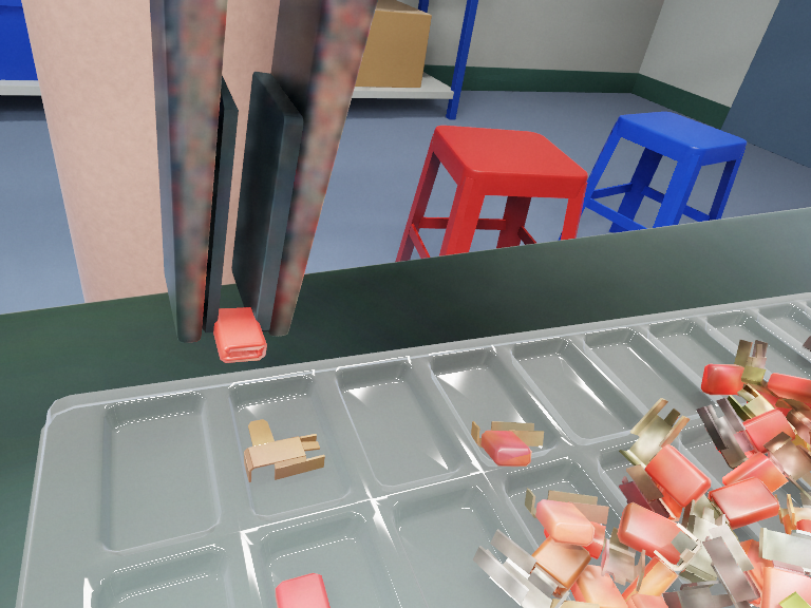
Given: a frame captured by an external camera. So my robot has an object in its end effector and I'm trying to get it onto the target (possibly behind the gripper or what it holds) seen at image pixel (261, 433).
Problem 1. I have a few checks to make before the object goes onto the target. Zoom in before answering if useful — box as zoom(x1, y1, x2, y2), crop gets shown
zoom(160, 270, 370, 480)
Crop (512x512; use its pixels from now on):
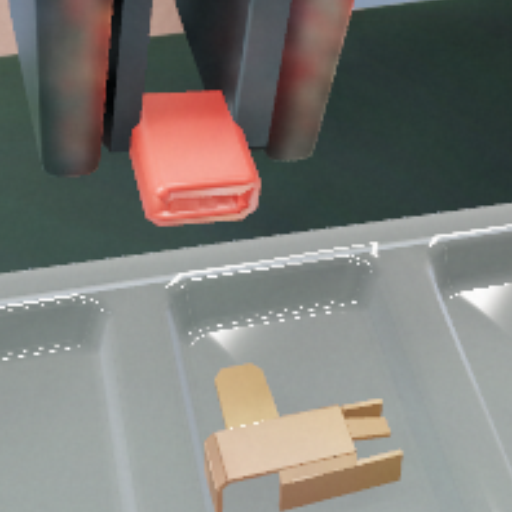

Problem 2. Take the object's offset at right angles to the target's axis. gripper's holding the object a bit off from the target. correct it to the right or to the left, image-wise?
to the right

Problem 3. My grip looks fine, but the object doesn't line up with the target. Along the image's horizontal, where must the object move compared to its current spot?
To the right of it.

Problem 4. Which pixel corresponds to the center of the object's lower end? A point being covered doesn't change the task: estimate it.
(187, 176)

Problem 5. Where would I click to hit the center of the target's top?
(246, 397)

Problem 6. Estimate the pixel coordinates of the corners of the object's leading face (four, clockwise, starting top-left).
(121, 134), (224, 128), (255, 220), (145, 229)

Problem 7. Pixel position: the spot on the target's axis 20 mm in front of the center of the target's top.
(246, 226)

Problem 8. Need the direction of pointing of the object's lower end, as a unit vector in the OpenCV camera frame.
[-0.25, 0.80, 0.54]

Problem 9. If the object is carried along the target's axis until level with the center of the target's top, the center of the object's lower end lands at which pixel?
(194, 408)
